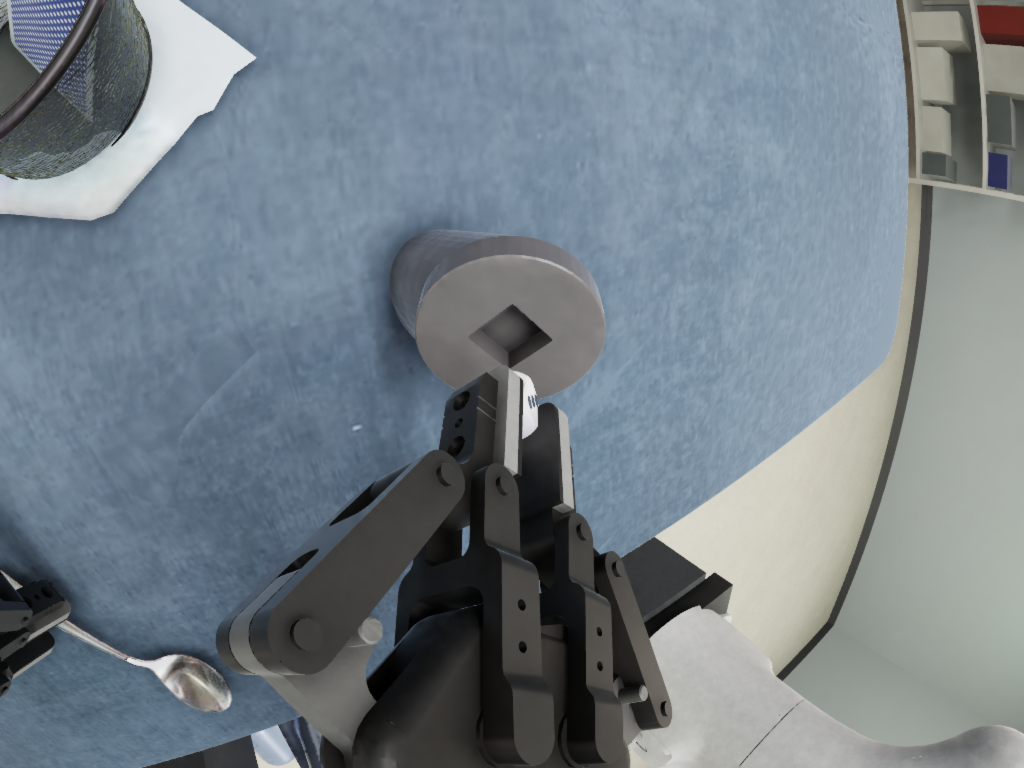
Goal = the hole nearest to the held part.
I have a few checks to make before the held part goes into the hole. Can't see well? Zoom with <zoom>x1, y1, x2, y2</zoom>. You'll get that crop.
<zoom>450, 270, 600, 420</zoom>
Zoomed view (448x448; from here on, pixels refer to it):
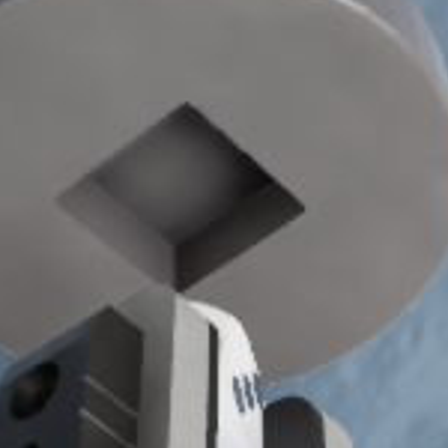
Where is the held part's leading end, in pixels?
(176, 351)
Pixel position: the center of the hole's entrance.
(180, 204)
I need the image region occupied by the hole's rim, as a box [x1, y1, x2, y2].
[50, 100, 308, 298]
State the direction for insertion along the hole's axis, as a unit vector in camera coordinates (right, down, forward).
[0.00, -0.71, 0.70]
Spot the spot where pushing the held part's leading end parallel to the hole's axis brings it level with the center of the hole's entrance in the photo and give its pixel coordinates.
(176, 203)
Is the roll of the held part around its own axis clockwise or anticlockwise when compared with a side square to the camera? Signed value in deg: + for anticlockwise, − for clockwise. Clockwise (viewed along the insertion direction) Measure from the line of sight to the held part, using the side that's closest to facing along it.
19
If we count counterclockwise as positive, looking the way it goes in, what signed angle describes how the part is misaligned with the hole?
-25°
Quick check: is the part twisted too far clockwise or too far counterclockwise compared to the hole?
clockwise
